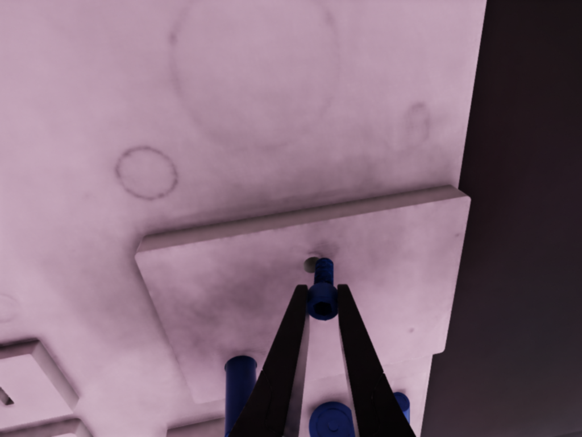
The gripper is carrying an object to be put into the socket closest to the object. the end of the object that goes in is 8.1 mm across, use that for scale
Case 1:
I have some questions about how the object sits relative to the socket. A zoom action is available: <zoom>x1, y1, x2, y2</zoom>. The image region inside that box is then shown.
<zoom>270, 240, 370, 340</zoom>
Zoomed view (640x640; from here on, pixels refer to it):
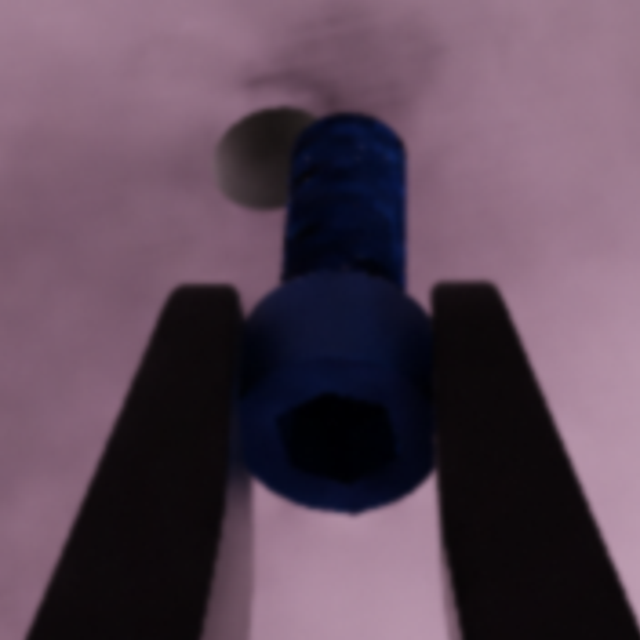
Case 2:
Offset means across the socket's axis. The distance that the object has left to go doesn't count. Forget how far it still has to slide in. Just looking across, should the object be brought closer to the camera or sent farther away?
farther away
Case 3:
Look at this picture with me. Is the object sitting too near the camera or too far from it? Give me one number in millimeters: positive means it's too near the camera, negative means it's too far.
+0.9 mm
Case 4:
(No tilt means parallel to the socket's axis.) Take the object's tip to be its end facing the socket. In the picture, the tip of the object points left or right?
right
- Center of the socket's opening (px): [274, 160]
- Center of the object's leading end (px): [348, 155]
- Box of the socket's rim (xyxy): [214, 109, 335, 210]
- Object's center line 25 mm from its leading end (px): [338, 402]
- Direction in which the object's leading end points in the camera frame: [0.11, -0.48, 0.87]
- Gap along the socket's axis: 3.6 mm
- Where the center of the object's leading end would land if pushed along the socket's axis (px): [336, 125]
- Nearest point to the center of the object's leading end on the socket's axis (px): [285, 189]
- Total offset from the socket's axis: 5.2 mm
